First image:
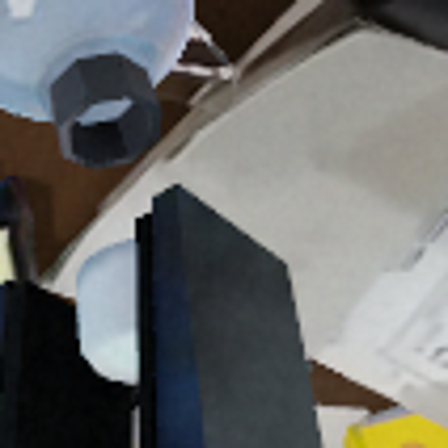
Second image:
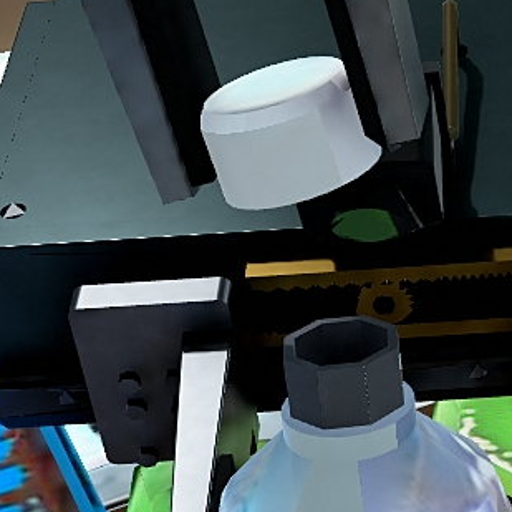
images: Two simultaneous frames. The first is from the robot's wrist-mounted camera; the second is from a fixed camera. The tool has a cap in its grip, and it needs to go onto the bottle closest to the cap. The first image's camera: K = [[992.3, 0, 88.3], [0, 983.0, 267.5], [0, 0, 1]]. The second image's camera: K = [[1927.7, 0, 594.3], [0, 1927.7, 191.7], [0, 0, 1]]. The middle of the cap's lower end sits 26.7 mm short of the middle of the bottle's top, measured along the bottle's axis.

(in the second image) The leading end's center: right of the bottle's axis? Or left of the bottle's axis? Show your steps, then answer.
Leading end at [303, 172], bottle at [340, 342]
Gap along the axis ≈ 26.7 mm
Pushed straight on, it lands at [325, 348]
Its miss has a component of 16.1 px left
Scale that way ≈ 7.19 px/mm
Offset = 16.1 / 7.19 = 2.2 mm
Answer: Left

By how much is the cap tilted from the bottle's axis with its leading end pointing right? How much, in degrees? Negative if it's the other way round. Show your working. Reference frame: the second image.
Leading end at [303, 172]
10 mm back along its center line: [280, 105]
If it were straight, that would be at [295, 103]
The difference has a component of 15.1 px left
At about 7.62 px/mm, that's 15.1 / 7.62 = 2.0 mm
Its rear end leans asin(2.0 / 10) = 12° that way, so its leading end points right
Answer: 12

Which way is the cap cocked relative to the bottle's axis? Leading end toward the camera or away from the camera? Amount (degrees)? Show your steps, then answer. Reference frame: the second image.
Leading end at [303, 172]
10 mm back along its center line: [280, 105]
If it were straight, that would be at [295, 103]
The difference has a component of 1.3 px away from the camera
At about 2.54 px/mm, that's 1.3 / 2.54 = 0.5 mm
Its rear end leans asin(0.5 / 10) = 3° that way, so its leading end points toward the camera
Answer: Toward, 3°

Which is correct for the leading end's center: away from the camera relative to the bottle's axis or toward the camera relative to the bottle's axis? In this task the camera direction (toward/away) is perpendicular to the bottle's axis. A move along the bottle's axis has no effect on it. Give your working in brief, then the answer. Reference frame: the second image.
The second image: leading end at [303, 172], bottle at [340, 342]
The first image: leading end at [152, 274], bottle at [112, 132]
Let g be the gap along the axis, d the offset away from the second image's camera, and s the offset to the right in the second image
s ≈ -2.2 mm
In the second image it looks 23.2 mm out along the axis: 0.89 g + 0.45 d = 23.2
In the first image it looks 21.1 mm out along the axis: 0.73 g - 0.54 d - 0.41 s = 21.1
Solving: g = 26.7 mm, d = -1.3 mm
Answer: Toward
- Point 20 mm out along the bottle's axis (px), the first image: [144, 228]
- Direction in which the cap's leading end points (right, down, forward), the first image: [-0.06, -0.87, 0.50]
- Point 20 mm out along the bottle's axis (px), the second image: [325, 212]
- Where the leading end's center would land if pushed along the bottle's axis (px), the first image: [109, 144]
